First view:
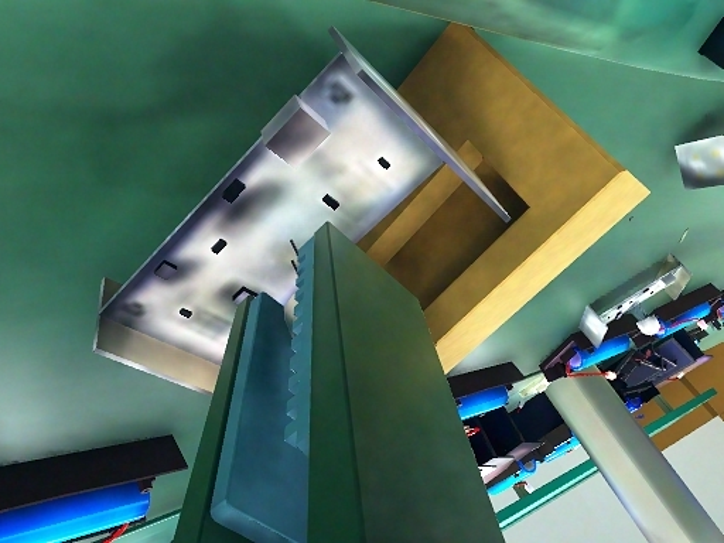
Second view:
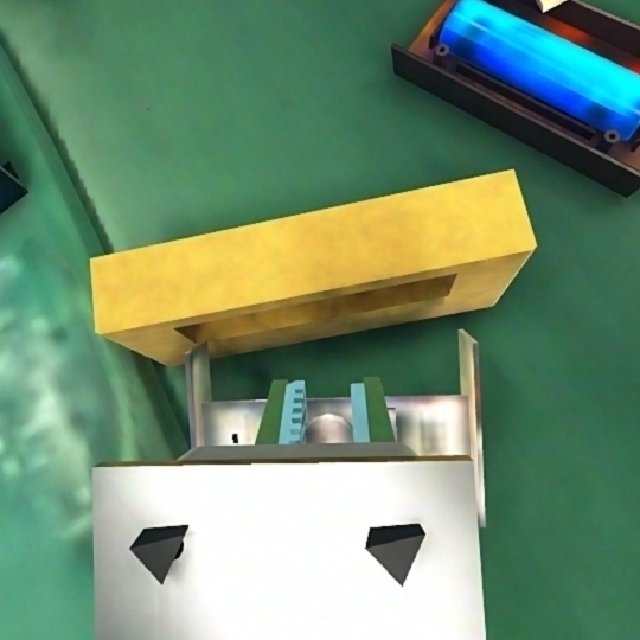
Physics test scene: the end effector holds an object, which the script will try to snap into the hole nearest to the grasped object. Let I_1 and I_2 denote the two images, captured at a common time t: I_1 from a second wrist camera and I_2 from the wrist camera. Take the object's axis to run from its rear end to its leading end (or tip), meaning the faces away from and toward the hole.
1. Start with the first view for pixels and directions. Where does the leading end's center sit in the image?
(368, 296)
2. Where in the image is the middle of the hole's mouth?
(390, 283)
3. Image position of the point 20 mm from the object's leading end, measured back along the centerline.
(304, 254)
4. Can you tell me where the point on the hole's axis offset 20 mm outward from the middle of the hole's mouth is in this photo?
(334, 275)
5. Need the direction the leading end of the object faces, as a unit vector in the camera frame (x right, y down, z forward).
[0.66, 0.44, 0.61]
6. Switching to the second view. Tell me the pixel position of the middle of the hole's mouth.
(315, 311)
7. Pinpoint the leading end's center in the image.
(328, 340)
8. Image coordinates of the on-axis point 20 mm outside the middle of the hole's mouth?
(329, 387)
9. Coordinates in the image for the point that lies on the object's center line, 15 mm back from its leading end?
(331, 399)
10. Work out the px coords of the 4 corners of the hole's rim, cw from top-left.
(172, 328), (457, 273), (448, 296), (196, 343)
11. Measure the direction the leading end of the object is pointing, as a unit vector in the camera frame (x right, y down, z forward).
[-0.06, -1.00, -0.06]
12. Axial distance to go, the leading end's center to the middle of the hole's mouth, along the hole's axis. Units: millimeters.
8.8 mm
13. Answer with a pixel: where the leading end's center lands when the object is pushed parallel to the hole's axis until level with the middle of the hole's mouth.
(321, 307)
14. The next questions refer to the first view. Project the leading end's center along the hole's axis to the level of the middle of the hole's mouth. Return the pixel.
(391, 298)
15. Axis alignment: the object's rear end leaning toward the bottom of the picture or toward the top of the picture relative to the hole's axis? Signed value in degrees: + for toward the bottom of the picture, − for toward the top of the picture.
-20
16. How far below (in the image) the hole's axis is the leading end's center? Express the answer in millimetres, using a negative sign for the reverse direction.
3.5
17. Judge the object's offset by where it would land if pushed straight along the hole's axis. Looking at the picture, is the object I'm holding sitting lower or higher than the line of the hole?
lower
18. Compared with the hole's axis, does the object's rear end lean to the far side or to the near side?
far side
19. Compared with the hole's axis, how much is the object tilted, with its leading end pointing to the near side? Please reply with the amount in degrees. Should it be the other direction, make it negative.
10
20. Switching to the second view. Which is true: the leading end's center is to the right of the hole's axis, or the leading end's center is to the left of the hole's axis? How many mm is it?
1.8 mm right
